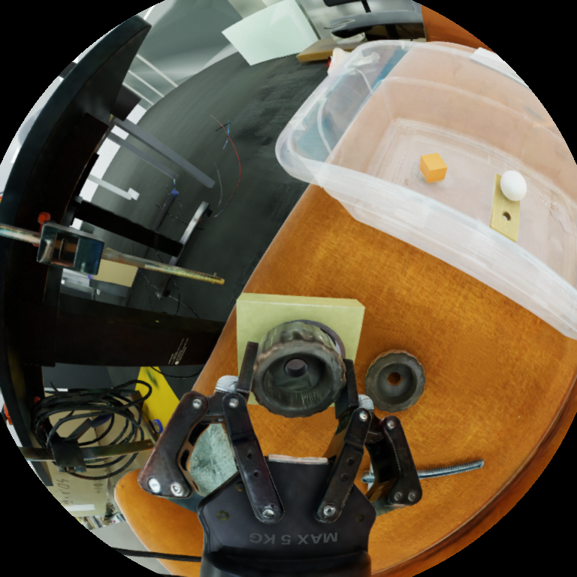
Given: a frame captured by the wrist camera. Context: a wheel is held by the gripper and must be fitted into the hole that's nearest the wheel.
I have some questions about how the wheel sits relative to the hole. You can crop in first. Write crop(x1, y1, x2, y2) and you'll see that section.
crop(200, 230, 400, 430)
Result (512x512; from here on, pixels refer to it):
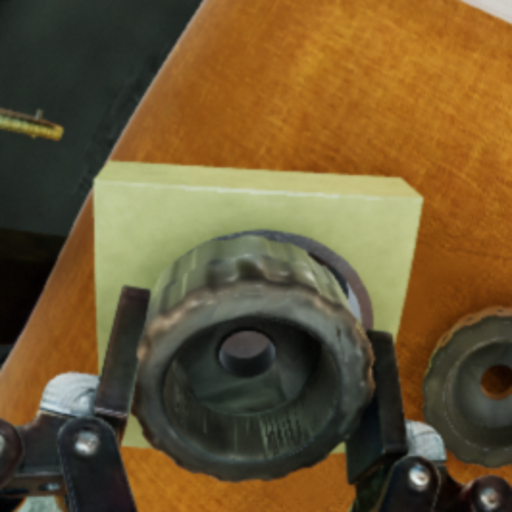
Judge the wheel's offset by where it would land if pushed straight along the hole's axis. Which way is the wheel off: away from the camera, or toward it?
toward
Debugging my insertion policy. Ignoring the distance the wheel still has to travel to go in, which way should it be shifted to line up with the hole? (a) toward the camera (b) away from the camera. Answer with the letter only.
b
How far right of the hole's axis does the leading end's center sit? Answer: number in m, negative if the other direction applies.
-0.0039
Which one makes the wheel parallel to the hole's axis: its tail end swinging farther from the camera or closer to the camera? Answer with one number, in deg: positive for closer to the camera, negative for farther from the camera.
-3.7
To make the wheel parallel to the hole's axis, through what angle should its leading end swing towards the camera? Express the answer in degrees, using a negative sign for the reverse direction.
+3.7
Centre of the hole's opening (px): [258, 338]
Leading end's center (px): [244, 335]
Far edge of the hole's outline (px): [265, 416]
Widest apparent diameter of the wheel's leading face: 211 px
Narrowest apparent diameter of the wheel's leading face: 183 px
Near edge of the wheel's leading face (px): [233, 236]
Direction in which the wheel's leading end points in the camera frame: [-0.03, -0.16, 0.99]
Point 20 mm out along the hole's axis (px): [263, 376]
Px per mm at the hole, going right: 3.3
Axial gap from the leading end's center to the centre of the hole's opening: 0.0116 m
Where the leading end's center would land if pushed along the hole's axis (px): [243, 315]
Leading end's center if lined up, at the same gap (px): [261, 359]
